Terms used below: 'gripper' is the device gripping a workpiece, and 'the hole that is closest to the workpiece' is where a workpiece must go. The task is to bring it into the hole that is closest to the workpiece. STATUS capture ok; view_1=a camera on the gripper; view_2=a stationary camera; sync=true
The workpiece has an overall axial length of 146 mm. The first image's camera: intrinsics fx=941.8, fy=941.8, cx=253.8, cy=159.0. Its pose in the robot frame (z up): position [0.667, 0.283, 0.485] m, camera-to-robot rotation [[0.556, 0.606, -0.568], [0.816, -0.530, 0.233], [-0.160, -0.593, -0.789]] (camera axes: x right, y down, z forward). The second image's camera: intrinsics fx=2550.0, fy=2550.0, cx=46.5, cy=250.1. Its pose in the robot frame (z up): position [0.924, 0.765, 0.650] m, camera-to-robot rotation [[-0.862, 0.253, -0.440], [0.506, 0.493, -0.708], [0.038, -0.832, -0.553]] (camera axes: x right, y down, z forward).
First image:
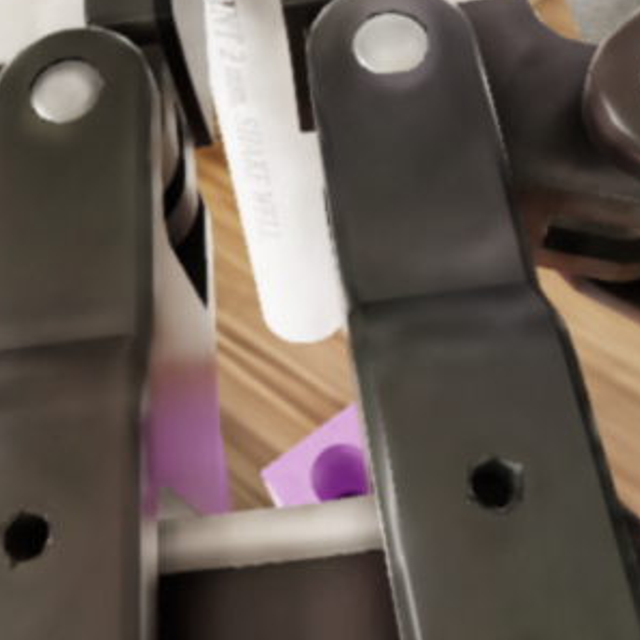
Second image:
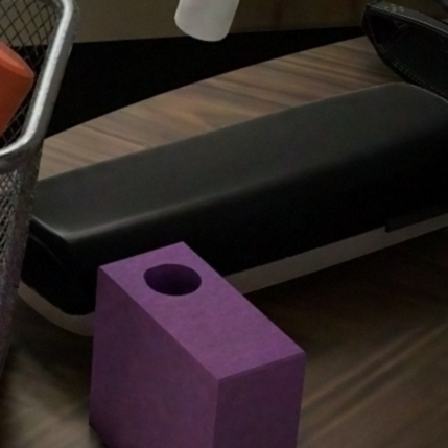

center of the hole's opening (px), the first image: (343, 477)
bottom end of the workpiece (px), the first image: (306, 311)
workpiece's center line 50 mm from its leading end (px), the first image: (261, 56)
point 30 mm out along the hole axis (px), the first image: (330, 428)
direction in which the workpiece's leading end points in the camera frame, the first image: [0.15, 0.75, 0.64]
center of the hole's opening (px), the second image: (172, 279)
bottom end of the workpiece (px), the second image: (200, 27)
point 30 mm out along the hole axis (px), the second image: (179, 182)
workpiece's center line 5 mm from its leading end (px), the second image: (206, 10)
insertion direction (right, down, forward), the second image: [-0.04, 0.83, 0.55]
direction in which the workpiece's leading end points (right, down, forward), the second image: [-0.25, 0.79, 0.55]
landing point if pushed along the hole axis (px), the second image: (179, 281)
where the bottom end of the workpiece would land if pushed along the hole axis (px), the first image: (345, 468)
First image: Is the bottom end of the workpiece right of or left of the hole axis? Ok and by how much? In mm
right, 1.0 mm
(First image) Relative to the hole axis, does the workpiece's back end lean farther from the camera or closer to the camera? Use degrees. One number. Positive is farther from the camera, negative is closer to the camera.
12
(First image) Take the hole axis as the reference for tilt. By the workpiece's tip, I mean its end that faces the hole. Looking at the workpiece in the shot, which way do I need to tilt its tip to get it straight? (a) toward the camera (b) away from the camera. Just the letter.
b
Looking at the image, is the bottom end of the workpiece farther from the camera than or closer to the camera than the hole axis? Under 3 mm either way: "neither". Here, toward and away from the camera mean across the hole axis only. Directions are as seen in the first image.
neither
